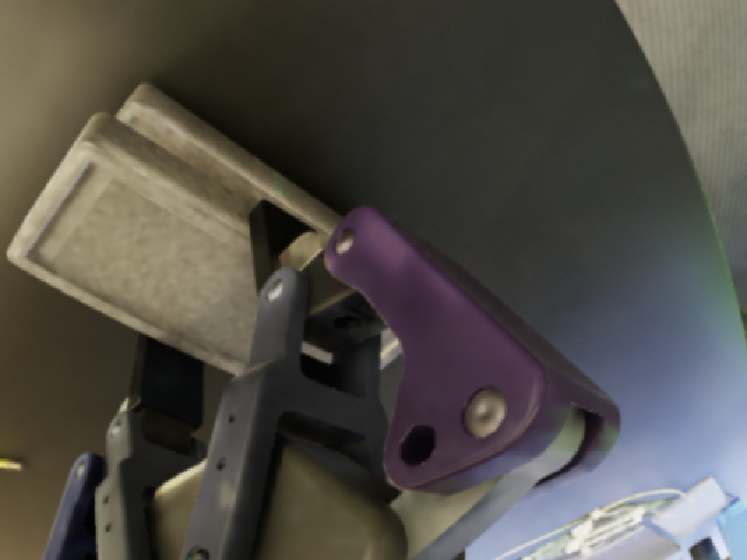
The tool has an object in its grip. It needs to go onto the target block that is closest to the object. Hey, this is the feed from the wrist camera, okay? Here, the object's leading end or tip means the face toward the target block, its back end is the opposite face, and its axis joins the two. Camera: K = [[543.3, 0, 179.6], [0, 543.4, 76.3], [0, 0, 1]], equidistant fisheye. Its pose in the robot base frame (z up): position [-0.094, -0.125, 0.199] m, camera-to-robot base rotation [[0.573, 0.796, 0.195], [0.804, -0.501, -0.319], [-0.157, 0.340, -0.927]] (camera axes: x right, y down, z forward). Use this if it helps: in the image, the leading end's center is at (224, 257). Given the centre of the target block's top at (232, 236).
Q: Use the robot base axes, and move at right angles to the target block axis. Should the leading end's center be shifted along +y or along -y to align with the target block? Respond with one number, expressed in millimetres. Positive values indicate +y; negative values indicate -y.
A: -5
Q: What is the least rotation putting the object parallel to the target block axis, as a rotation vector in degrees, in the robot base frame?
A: [7, -3, 0]
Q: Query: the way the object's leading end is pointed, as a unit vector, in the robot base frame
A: [-0.06, -0.12, -0.99]
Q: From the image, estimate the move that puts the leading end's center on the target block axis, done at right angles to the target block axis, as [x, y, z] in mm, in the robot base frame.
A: [8.9, -4.7, 0.0]
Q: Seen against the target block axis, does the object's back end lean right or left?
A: Right
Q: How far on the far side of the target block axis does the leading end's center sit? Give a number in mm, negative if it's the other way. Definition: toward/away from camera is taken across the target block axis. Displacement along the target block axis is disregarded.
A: -10
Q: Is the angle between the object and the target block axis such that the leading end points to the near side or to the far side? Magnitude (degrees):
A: Far side, 2°
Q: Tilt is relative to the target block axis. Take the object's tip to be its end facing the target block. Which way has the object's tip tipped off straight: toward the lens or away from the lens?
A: Away from the lens, by 2°.
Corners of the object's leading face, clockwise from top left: (101, 107), (395, 283), (313, 358), (31, 212)
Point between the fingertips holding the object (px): (222, 275)
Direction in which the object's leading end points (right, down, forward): [0.02, -0.32, 0.95]
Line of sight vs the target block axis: 37°
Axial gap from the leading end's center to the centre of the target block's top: 25 mm
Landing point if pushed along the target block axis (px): (230, 215)
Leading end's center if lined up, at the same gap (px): (227, 279)
